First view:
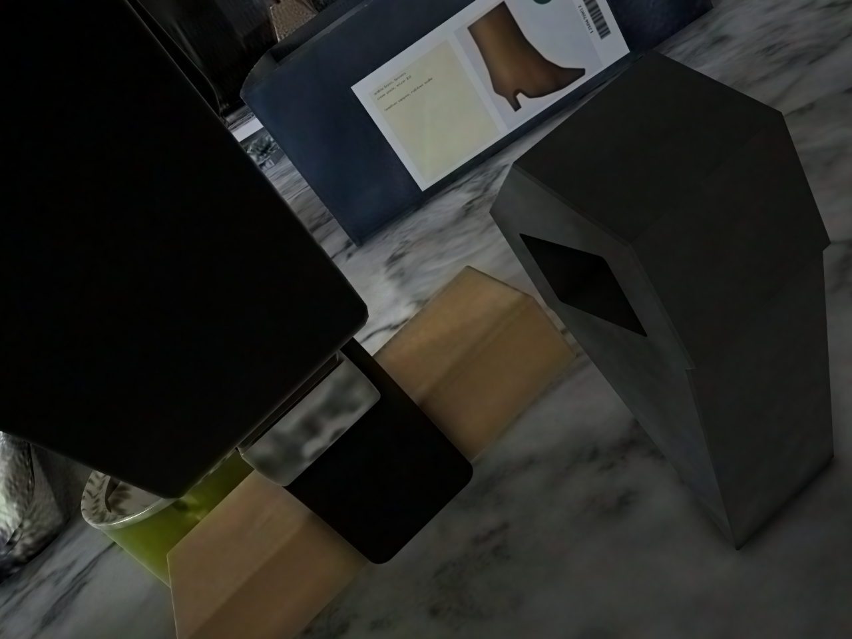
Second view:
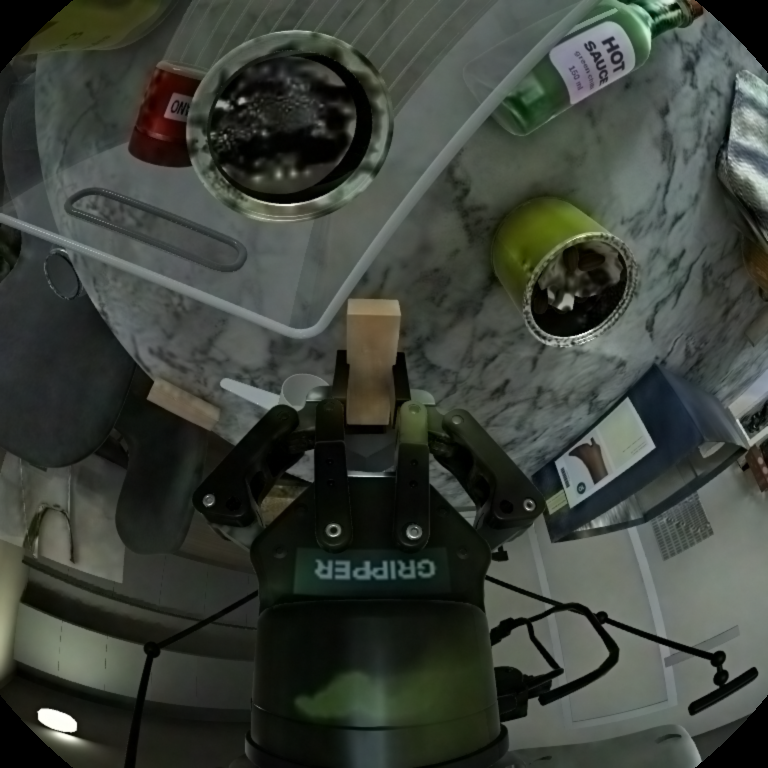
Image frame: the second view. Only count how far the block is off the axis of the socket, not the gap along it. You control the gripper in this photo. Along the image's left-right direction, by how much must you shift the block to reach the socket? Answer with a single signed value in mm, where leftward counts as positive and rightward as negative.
+2.1 mm
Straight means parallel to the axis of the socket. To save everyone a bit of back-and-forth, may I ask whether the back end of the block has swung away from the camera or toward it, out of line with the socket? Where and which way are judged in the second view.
Away
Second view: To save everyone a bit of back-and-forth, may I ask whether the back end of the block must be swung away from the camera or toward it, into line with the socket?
Toward
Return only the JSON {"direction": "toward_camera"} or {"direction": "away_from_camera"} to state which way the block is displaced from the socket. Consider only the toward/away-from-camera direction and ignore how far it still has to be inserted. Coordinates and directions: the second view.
{"direction": "toward_camera"}
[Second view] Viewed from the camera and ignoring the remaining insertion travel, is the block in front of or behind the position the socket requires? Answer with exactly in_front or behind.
in_front
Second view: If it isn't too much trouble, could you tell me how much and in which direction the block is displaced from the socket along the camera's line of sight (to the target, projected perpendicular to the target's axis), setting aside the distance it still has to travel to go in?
2.9 mm toward the camera
